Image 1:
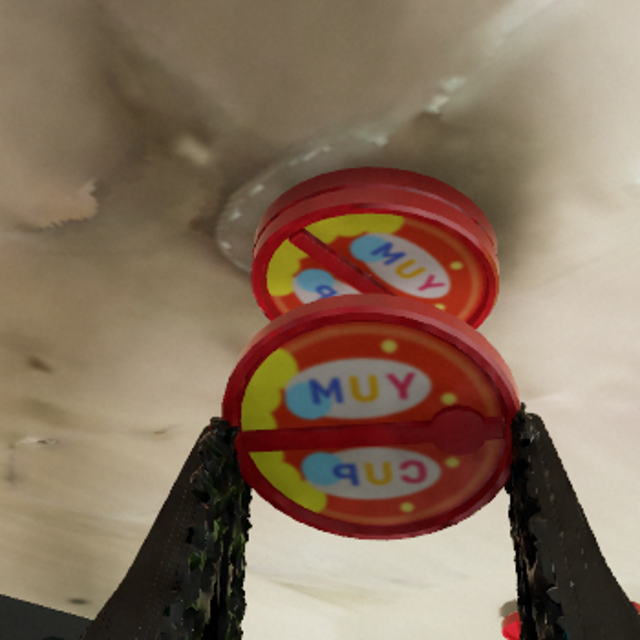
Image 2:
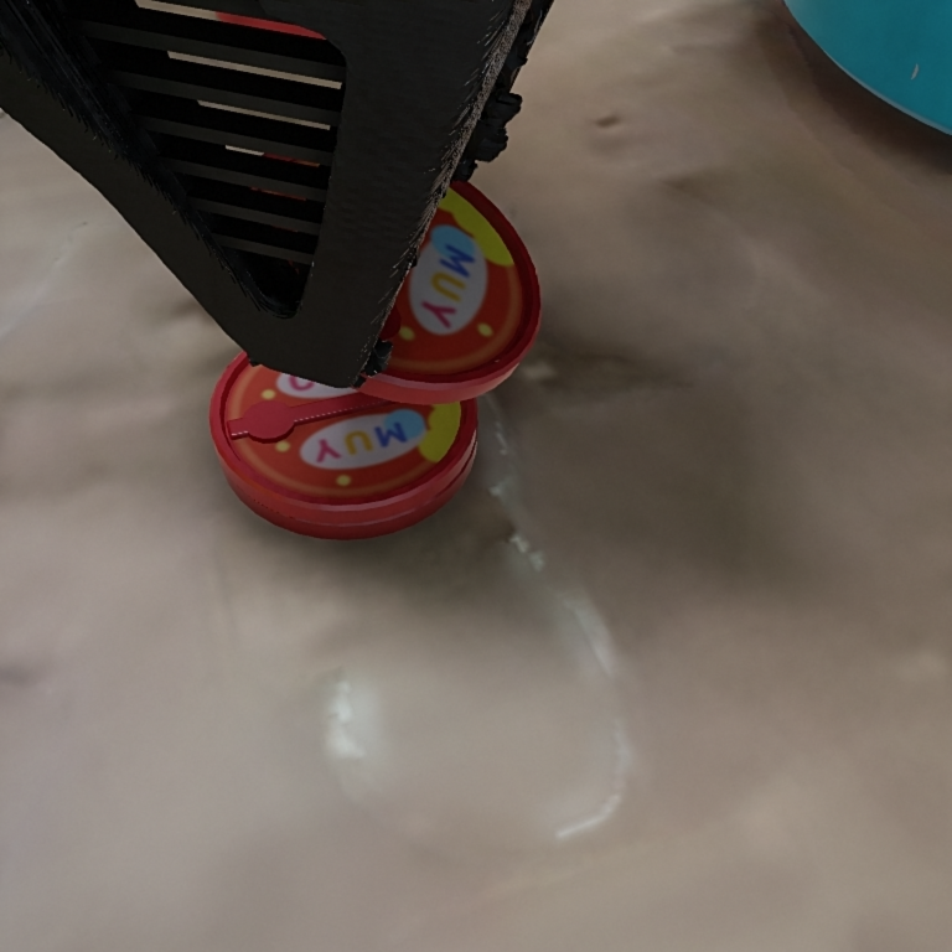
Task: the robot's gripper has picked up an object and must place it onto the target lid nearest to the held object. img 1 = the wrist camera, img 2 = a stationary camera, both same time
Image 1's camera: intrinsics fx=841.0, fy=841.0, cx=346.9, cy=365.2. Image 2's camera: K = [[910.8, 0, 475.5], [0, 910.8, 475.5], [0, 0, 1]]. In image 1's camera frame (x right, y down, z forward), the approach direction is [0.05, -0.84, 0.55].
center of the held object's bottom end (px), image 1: (371, 421)
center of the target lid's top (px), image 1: (374, 293)
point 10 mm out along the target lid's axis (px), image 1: (372, 333)
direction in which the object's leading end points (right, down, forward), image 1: [0.09, -0.58, 0.81]
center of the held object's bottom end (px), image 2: (388, 269)
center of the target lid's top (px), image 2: (345, 402)
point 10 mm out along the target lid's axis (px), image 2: (342, 363)
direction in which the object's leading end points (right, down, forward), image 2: [-0.41, 0.49, 0.77]
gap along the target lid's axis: 0.035 m
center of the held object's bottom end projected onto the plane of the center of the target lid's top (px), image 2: (389, 421)
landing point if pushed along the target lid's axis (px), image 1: (378, 262)
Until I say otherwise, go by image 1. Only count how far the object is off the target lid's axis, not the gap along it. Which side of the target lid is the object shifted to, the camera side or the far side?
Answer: The camera side, 10 mm.
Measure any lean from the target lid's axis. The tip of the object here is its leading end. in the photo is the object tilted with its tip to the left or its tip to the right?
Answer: right
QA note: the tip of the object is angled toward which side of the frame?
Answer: Right
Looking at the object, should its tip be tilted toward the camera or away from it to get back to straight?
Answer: toward
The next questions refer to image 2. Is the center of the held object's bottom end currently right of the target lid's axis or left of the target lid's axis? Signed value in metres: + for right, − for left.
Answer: 0.008
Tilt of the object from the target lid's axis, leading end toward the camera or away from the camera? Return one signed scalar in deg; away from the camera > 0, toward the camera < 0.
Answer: 8
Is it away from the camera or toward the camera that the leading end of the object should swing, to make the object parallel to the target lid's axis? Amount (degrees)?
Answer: toward, 8°
